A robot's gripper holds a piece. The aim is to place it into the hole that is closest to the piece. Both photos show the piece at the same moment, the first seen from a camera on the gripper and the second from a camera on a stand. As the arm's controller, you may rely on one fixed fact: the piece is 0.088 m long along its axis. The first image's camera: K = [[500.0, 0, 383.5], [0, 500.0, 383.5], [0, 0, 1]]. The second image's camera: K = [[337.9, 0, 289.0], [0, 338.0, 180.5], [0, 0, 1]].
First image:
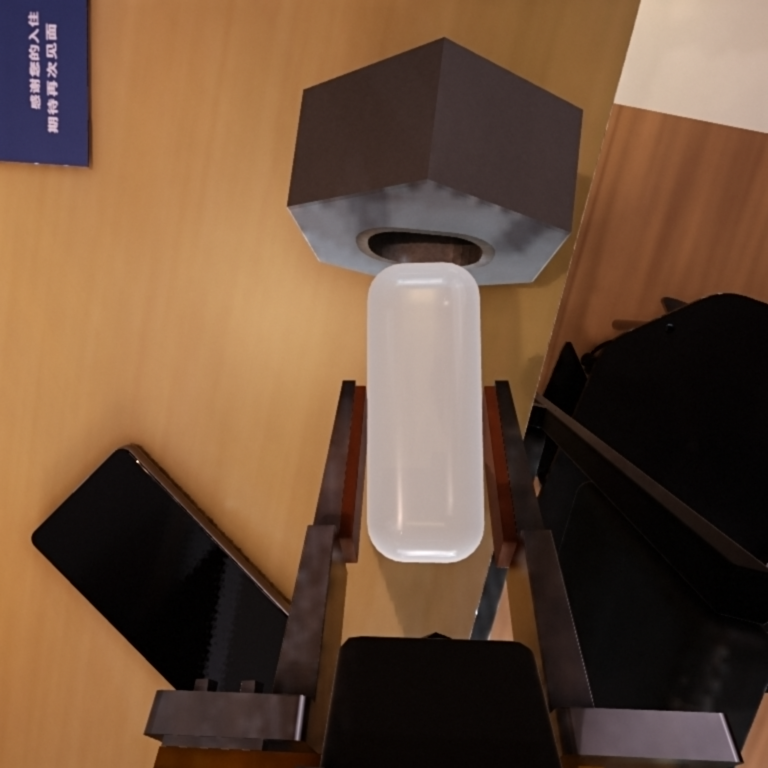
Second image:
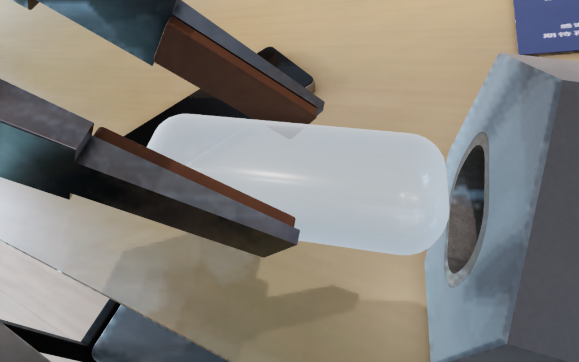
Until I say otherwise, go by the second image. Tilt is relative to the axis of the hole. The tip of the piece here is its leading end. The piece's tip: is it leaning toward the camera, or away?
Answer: away
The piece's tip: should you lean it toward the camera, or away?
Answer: toward
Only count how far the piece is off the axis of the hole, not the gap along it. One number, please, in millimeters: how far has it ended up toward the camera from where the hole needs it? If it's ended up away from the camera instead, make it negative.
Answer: +3 mm
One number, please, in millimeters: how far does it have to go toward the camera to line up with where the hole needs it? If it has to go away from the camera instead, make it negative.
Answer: -3 mm
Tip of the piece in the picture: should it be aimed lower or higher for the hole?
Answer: lower
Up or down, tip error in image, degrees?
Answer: Up 6°
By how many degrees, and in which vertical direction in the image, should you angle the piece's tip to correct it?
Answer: 6° down
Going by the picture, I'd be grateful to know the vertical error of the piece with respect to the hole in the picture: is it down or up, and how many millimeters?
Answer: Up, 2 mm
